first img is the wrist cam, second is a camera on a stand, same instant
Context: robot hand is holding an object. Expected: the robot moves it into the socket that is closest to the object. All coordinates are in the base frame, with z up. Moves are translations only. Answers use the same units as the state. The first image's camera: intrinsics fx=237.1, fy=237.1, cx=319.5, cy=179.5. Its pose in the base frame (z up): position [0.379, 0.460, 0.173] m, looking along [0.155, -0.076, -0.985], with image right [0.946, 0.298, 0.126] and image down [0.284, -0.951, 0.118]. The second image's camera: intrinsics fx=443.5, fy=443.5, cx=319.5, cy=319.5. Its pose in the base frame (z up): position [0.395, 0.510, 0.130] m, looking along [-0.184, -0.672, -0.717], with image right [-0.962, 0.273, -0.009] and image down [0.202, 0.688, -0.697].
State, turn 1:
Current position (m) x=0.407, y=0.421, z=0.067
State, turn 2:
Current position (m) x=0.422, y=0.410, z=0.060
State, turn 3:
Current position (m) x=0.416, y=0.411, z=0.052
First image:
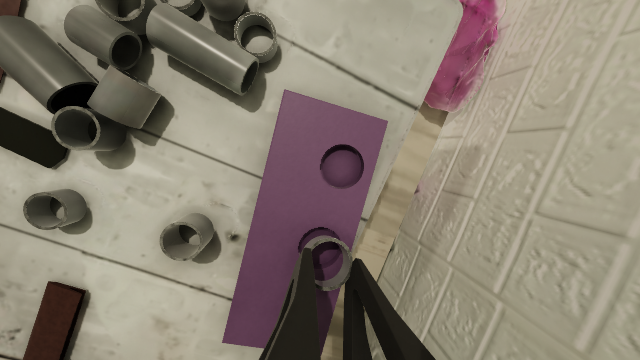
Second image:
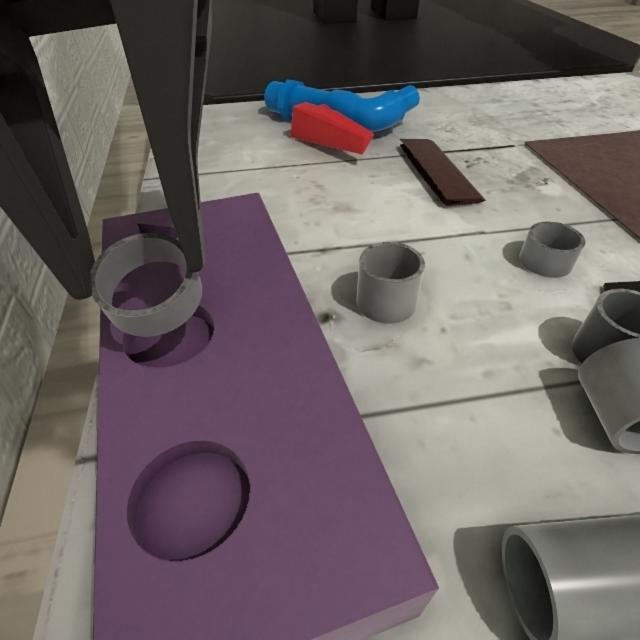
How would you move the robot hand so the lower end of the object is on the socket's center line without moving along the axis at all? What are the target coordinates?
x=0.416, y=0.411, z=0.052
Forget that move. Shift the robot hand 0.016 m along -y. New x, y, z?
x=0.416, y=0.395, z=0.052
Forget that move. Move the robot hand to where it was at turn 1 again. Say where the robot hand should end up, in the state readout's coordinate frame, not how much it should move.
x=0.407, y=0.421, z=0.067
